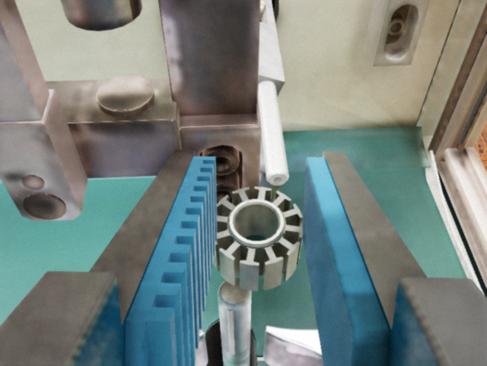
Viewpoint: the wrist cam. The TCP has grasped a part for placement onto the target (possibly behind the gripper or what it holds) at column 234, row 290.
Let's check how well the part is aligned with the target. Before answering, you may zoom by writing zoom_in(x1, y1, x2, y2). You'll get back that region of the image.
zoom_in(170, 216, 320, 366)
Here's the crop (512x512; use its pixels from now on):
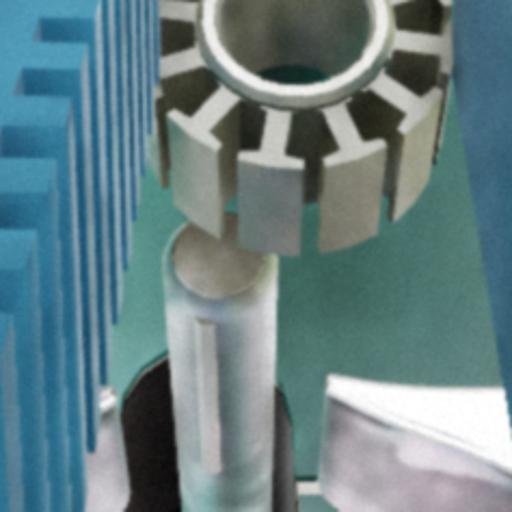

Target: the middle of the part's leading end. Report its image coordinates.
(291, 127)

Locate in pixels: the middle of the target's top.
(219, 253)

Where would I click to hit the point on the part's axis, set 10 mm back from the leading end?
(294, 31)

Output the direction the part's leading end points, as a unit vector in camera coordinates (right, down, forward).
[0.00, 0.63, 0.78]

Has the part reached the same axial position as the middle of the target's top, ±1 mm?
no

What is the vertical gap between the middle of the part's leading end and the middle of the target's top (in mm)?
11.4 mm

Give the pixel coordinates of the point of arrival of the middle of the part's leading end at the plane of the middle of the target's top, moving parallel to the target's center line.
(288, 224)

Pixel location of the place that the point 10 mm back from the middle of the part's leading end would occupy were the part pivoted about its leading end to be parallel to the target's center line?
(295, 27)

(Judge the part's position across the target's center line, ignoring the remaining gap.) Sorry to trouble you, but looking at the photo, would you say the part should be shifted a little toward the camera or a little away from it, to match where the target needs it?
toward

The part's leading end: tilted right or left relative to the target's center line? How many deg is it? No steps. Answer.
0°

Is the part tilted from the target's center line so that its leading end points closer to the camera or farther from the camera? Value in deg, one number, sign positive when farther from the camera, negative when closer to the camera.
1

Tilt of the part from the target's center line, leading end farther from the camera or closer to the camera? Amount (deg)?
farther, 1°
